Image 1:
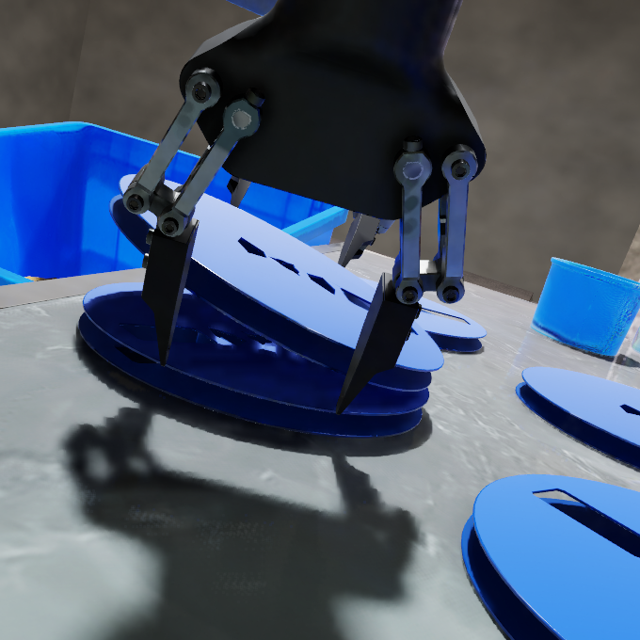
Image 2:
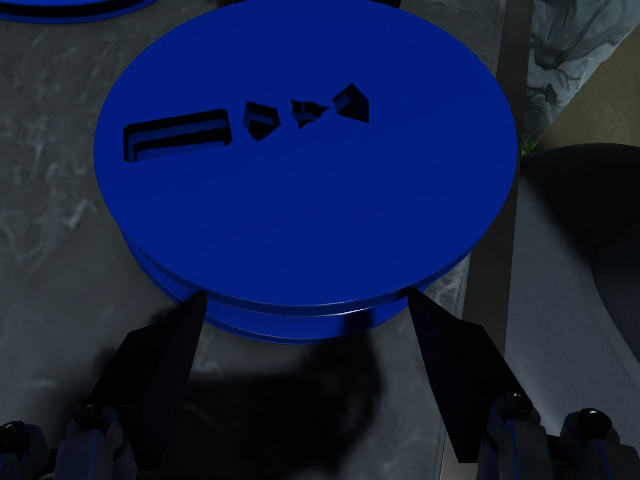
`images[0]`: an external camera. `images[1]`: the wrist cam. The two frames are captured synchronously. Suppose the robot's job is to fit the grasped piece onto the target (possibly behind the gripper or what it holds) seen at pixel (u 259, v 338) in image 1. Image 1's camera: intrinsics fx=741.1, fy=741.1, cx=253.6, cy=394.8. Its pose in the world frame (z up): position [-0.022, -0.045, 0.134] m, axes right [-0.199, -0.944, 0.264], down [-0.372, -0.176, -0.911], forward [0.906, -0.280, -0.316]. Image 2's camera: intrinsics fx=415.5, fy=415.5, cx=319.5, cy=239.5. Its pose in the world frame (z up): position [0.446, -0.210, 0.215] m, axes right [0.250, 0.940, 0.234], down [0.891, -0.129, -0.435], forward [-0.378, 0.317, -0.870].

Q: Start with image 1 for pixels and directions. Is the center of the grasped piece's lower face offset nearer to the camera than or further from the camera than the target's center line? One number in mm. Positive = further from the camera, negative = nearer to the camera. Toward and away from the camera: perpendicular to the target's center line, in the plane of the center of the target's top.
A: 0.4
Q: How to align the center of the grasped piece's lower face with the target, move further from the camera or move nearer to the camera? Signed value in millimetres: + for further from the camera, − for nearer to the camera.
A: -0.4
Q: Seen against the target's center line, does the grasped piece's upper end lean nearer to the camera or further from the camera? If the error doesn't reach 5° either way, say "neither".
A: neither
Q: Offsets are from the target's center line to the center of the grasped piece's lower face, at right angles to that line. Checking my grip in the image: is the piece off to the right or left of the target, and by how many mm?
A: Right, 0.8 mm
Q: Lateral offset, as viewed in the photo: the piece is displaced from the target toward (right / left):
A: Right
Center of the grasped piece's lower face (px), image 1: (276, 286)
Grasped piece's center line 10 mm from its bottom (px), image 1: (285, 268)
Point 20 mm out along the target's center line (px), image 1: (270, 300)
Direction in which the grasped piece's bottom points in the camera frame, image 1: [-0.47, 0.81, 0.35]
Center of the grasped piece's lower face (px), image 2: (307, 130)
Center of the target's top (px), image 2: (297, 166)
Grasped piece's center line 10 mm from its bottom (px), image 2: (306, 114)
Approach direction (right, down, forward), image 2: [-0.23, 0.43, 0.87]
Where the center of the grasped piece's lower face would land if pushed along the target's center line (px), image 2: (296, 166)
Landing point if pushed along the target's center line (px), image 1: (261, 338)
